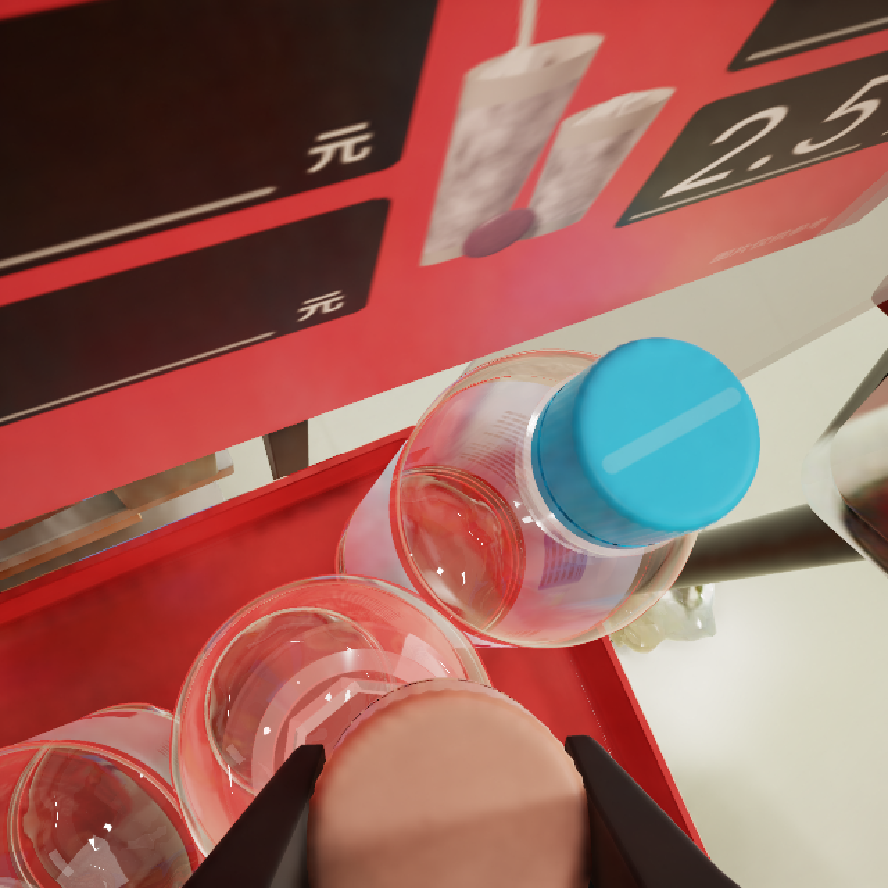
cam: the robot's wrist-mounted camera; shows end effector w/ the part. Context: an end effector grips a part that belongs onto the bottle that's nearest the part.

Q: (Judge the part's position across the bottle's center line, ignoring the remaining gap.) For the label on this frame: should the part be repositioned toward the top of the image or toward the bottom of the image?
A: Top
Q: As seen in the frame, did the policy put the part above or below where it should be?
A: Below
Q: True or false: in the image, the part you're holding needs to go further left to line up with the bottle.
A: True
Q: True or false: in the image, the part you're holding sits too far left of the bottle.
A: False
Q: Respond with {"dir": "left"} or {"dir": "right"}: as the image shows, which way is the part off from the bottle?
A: {"dir": "right"}
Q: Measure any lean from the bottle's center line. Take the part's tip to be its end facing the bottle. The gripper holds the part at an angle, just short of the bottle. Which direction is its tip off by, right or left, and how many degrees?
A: Right, 10.0 degrees
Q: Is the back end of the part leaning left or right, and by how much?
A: Left, 10.0°
